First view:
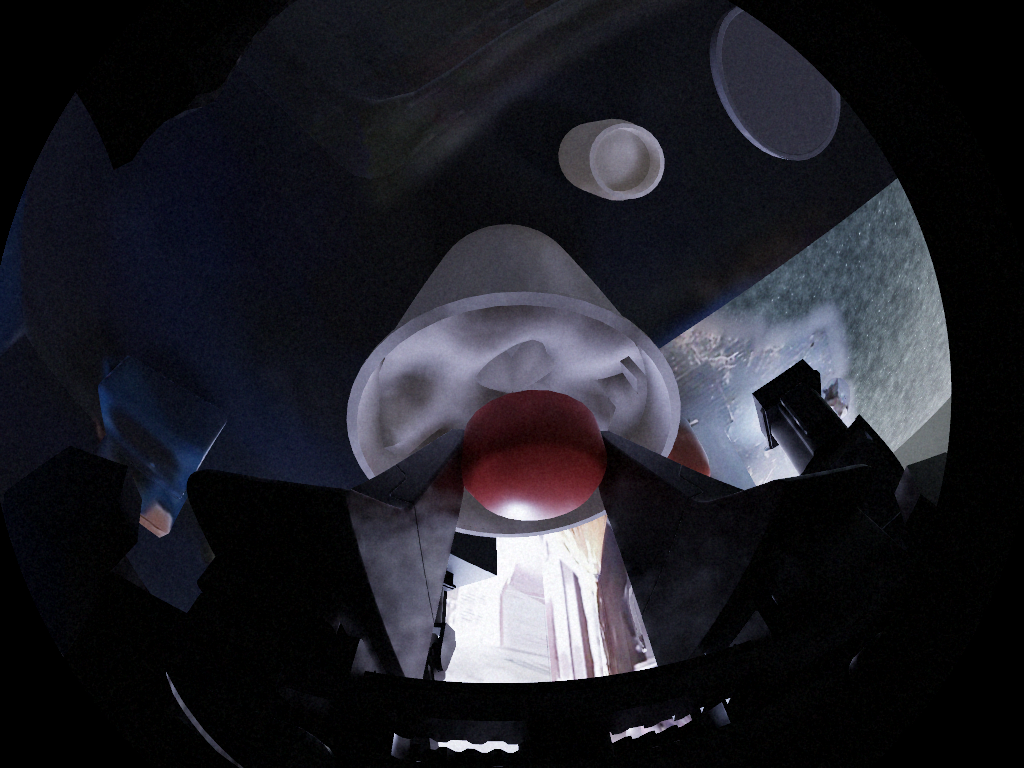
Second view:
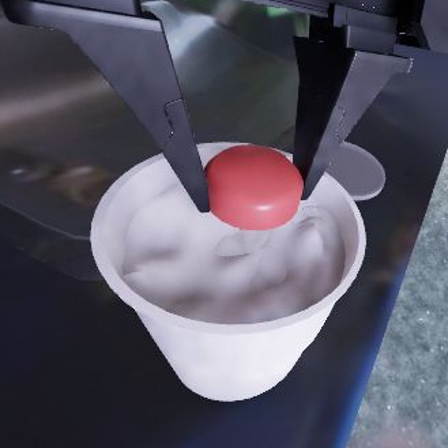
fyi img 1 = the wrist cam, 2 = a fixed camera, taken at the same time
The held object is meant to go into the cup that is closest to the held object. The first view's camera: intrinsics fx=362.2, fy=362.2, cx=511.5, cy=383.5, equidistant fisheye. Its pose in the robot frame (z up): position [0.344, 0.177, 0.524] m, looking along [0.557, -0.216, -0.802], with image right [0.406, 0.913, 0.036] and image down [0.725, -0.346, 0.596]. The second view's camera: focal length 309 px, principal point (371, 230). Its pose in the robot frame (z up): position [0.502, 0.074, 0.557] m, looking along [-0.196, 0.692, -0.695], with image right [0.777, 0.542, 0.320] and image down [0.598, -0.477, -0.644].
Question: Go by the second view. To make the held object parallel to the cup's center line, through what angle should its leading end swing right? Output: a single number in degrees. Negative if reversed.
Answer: 0
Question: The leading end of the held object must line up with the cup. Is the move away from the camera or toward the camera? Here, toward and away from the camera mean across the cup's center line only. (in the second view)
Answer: Toward
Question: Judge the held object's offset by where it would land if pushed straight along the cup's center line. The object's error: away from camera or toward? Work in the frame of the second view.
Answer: Away from the camera.
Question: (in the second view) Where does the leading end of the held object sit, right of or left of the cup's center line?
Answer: Right
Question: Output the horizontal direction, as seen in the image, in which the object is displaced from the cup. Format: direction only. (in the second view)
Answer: right
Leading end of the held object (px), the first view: (531, 443)
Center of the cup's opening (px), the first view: (516, 454)
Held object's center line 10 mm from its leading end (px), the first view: (534, 469)
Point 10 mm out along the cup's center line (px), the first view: (517, 478)
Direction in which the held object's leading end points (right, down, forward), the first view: [-0.03, -0.61, 0.79]
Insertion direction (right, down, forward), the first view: [-0.04, -0.60, 0.80]
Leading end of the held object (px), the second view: (254, 196)
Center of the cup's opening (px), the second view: (250, 216)
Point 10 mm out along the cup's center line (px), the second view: (251, 201)
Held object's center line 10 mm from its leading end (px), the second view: (255, 180)
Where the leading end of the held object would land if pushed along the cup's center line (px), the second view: (254, 201)
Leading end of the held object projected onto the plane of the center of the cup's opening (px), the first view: (530, 435)
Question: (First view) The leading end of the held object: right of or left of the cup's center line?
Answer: Right
